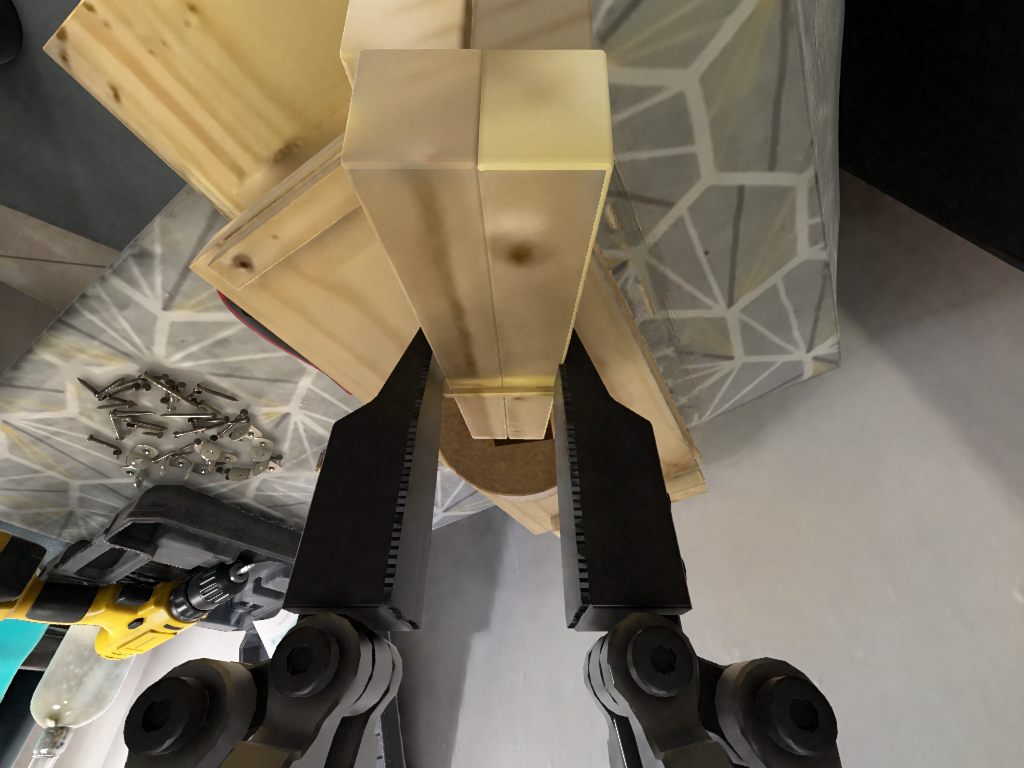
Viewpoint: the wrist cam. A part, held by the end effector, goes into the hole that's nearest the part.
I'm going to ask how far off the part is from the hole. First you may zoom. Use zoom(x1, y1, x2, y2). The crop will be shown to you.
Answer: zoom(370, 220, 630, 480)
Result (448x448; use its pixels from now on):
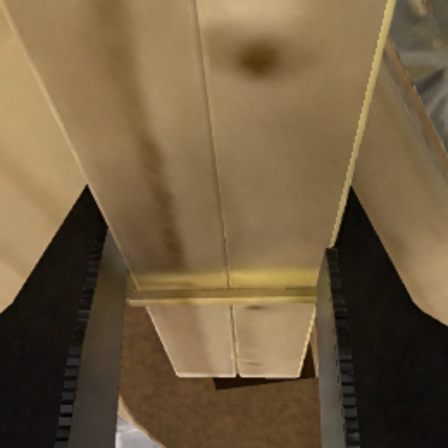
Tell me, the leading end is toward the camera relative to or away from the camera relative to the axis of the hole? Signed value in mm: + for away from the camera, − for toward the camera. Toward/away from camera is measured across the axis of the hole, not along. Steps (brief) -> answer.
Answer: Leading end at (233, 312), hole at (250, 321)
Gap along the axis ≈ 15.6 mm
Pushed straight in, it lands at (239, 331)
Its miss has a component of 6.6 px toward the camera
Scale that way ≈ 4.51 px/mm
Offset = 6.6 / 4.51 = 1.5 mm
So: -1.5
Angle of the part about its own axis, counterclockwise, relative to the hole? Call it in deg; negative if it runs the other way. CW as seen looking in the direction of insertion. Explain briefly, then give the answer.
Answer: Across its leading end, its midline runs from (167, 311) to (299, 312)
Matched to the hole, that would run from (167, 319) to (298, 304)
So it's rolled about 7° clockwise
So: -7
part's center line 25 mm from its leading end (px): (229, 269)
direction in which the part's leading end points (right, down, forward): [0.01, 0.32, 0.95]
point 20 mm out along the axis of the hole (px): (242, 294)
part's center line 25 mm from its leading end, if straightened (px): (219, 271)
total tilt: 4 degrees
